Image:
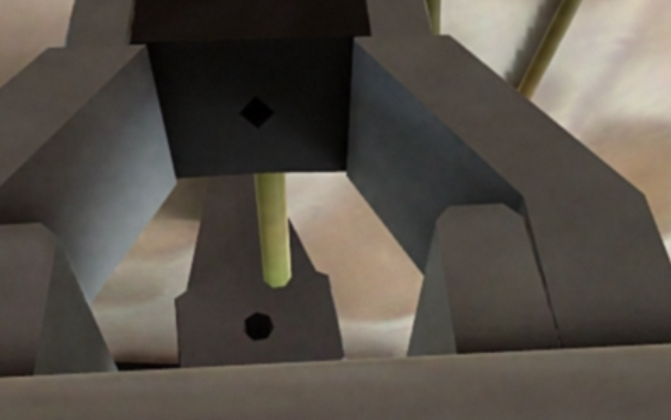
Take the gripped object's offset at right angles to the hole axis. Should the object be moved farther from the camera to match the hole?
Yes
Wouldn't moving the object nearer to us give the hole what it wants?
No
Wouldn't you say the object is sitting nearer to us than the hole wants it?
Yes
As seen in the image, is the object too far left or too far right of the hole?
Too far right
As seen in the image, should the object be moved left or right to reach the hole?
Left
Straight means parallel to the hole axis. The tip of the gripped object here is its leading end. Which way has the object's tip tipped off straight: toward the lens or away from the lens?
Toward the lens, by 5°.
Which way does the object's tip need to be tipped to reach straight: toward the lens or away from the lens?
Away from the lens, by 5°.
